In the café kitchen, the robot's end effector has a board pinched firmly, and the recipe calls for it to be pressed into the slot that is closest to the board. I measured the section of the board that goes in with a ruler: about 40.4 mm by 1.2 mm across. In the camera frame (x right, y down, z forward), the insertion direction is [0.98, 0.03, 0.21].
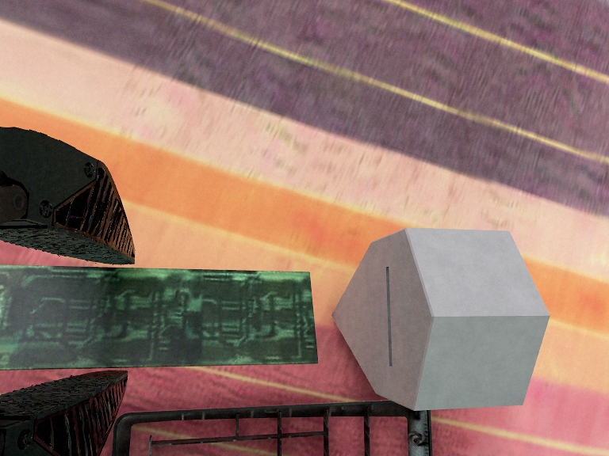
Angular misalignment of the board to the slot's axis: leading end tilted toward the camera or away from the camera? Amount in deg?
Away, 1 deg

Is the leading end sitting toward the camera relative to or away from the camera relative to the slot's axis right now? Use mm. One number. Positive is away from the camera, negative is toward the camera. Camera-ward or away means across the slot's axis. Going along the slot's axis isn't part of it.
2.5

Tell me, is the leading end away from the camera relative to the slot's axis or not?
Yes

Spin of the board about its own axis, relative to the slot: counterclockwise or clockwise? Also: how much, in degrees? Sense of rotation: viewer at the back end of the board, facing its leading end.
Counterclockwise, 21 deg

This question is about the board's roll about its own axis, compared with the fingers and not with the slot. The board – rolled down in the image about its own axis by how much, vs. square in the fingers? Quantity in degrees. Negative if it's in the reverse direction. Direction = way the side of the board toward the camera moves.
-21
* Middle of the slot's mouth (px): (389, 316)
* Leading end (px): (313, 315)
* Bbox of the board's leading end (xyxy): [309, 271, 318, 363]
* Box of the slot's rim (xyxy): [385, 266, 392, 367]
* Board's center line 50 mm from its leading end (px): (191, 315)
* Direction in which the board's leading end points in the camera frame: [0.97, 0.04, 0.23]

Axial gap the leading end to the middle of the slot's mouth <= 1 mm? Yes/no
No
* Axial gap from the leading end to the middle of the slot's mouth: 32.6 mm
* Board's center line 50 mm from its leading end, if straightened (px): (191, 316)
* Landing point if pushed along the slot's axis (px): (386, 315)
